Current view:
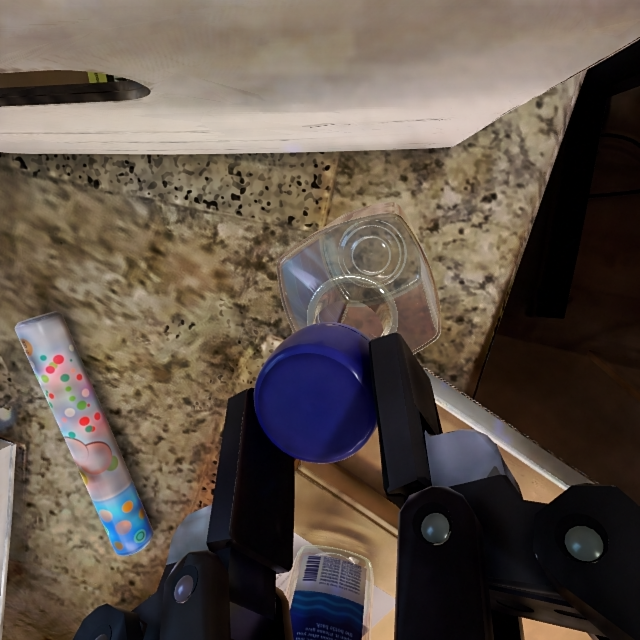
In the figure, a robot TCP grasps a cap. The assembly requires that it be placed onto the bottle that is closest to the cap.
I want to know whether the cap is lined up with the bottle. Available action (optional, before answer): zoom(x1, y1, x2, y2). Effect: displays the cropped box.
zoom(220, 250, 430, 460)
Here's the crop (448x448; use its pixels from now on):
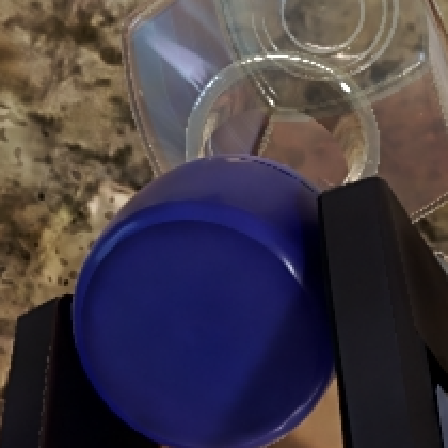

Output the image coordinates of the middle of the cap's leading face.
(239, 267)

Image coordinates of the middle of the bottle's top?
(270, 182)

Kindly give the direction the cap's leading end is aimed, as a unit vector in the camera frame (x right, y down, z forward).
[0.24, -0.22, 0.95]

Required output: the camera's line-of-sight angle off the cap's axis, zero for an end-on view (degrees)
23

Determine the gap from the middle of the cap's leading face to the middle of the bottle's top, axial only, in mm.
23.2

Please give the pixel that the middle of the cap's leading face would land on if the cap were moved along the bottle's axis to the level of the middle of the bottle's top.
(259, 205)

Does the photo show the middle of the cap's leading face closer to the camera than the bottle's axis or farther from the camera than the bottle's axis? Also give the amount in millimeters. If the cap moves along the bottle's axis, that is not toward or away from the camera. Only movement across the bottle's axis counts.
3.9 mm farther

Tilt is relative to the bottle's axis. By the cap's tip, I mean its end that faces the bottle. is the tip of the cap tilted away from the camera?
yes

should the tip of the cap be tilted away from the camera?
no

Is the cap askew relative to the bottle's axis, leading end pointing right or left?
right

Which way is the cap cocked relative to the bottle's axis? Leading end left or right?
right
